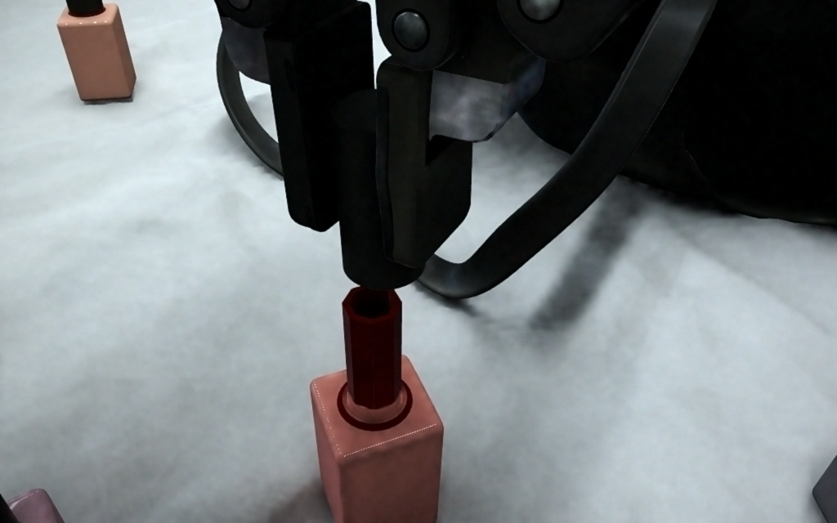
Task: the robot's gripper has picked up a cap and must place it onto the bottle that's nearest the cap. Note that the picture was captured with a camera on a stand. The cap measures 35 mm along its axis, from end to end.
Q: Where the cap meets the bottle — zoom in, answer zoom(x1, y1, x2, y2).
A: zoom(330, 230, 460, 360)
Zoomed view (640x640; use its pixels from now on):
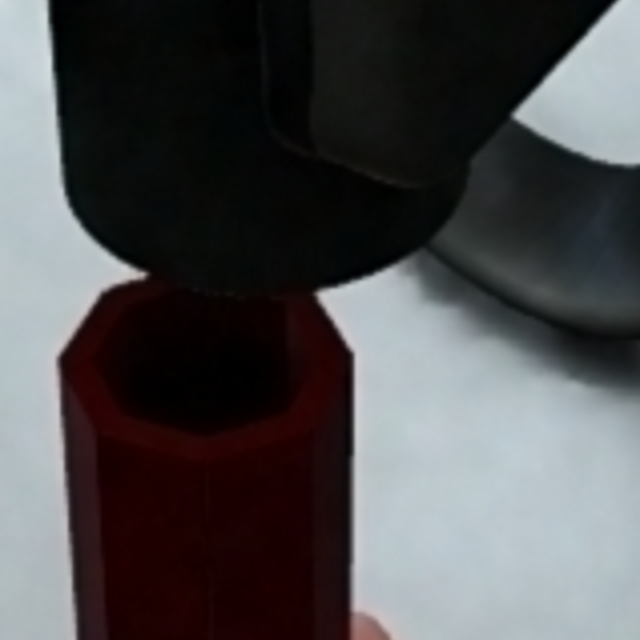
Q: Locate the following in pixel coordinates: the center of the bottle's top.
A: (206, 357)
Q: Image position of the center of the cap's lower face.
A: (266, 168)
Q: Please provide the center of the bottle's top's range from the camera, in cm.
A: 14.7 cm
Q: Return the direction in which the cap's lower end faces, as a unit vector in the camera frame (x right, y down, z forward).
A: [0.00, 0.78, 0.63]
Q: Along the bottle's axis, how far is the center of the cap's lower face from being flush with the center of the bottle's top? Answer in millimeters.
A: 10.2 mm
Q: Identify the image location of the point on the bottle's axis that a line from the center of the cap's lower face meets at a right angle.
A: (201, 179)
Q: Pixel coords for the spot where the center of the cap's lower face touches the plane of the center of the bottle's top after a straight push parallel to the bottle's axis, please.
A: (268, 345)
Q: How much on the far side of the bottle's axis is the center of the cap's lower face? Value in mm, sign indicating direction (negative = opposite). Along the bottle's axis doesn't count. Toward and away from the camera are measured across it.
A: 0.6
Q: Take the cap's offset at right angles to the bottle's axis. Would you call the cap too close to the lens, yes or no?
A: No
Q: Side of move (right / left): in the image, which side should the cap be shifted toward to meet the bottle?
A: Left
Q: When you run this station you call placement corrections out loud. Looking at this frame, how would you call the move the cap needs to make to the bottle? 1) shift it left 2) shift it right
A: 1
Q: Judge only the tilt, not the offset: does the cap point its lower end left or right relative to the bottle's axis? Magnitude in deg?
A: 1.0° right
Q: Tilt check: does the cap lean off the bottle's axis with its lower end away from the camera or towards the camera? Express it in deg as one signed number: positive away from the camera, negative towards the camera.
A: -1.0
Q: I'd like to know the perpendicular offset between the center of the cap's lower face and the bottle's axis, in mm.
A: 2.8
